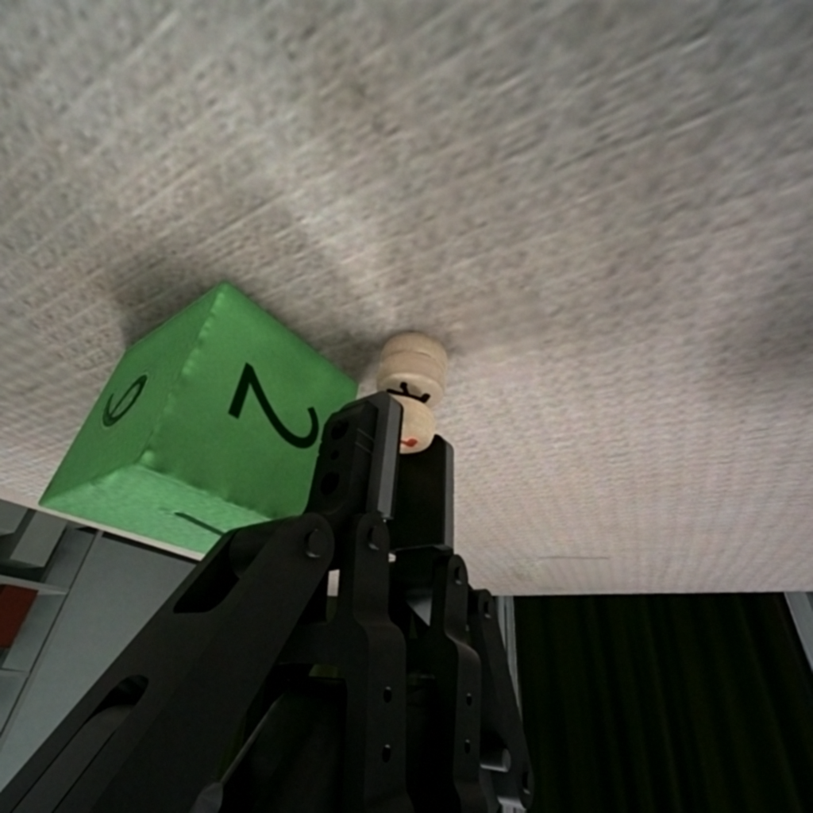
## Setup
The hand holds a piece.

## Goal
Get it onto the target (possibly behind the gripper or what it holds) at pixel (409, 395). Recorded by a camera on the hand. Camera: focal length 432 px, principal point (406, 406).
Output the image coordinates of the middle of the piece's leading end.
(399, 412)
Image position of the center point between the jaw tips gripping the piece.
(395, 443)
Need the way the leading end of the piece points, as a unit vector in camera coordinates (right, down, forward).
[0.13, -0.85, 0.50]
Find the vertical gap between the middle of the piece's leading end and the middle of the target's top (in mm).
7.5
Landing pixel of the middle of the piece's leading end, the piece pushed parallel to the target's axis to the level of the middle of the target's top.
(401, 394)
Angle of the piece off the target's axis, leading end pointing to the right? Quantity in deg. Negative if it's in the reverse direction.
3
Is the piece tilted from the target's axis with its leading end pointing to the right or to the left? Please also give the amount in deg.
3 deg right
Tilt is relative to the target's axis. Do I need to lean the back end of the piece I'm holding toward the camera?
Yes.
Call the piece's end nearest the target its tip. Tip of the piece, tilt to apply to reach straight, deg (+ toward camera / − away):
-3°
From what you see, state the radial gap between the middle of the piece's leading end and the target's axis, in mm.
2.8
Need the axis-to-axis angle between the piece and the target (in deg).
4
